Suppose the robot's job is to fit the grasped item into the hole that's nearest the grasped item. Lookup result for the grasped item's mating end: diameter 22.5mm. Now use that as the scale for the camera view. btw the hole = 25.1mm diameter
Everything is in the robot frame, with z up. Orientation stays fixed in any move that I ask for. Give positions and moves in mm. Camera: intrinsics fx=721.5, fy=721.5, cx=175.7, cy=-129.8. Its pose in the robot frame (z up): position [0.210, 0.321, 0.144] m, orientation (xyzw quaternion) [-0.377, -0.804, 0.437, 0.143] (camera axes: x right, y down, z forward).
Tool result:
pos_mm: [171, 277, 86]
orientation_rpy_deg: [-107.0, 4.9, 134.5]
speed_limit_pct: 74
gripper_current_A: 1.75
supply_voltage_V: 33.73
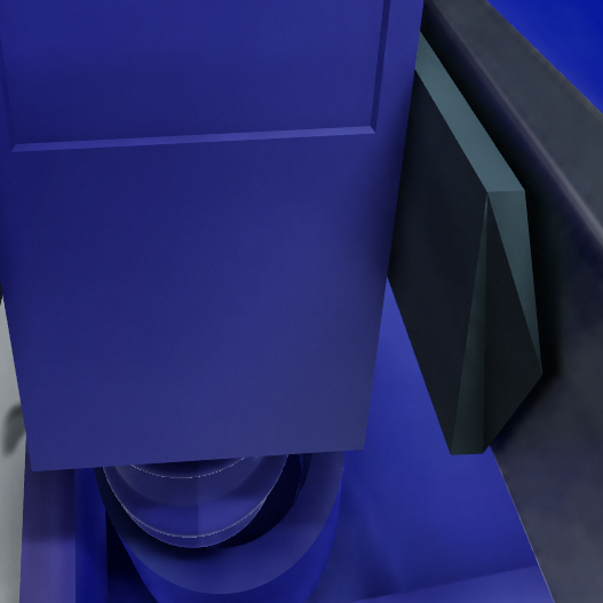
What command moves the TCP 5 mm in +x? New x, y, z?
[176, 277, 86]
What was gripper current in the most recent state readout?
1.75 A
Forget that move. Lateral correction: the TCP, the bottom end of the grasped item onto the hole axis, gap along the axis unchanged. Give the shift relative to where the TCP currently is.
[-5, -1, 0]
